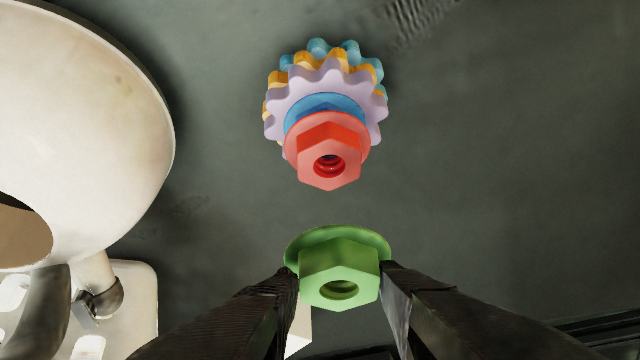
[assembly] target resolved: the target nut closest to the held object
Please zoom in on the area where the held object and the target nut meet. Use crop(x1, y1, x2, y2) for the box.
crop(180, 80, 460, 360)
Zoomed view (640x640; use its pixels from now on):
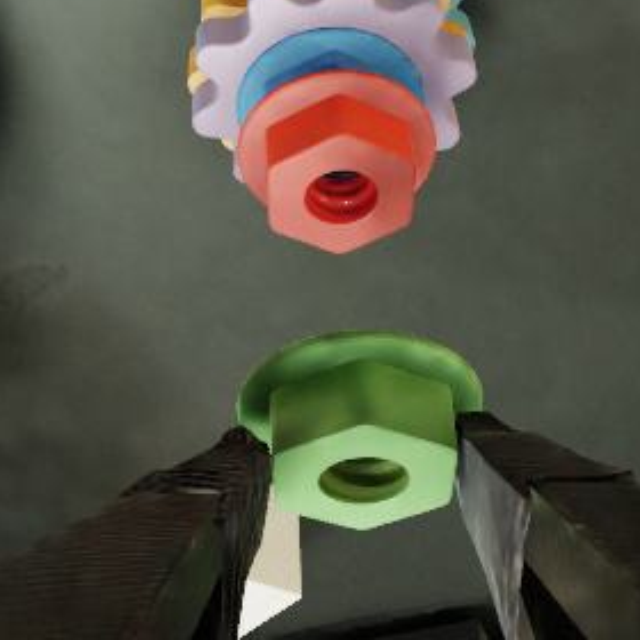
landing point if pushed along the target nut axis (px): (341, 206)
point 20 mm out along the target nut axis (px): (349, 290)
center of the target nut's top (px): (341, 199)
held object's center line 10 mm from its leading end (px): (362, 462)
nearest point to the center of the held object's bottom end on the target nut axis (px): (359, 392)
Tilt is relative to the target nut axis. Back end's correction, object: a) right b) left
a
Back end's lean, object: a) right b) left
b
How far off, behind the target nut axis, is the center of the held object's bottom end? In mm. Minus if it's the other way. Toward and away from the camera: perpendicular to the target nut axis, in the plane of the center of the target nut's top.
1.8
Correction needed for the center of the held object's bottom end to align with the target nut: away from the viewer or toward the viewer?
toward
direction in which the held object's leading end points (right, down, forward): [-0.02, -0.73, 0.68]
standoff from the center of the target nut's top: 39.0 mm
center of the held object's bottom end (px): (359, 400)
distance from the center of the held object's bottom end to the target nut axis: 1.8 mm
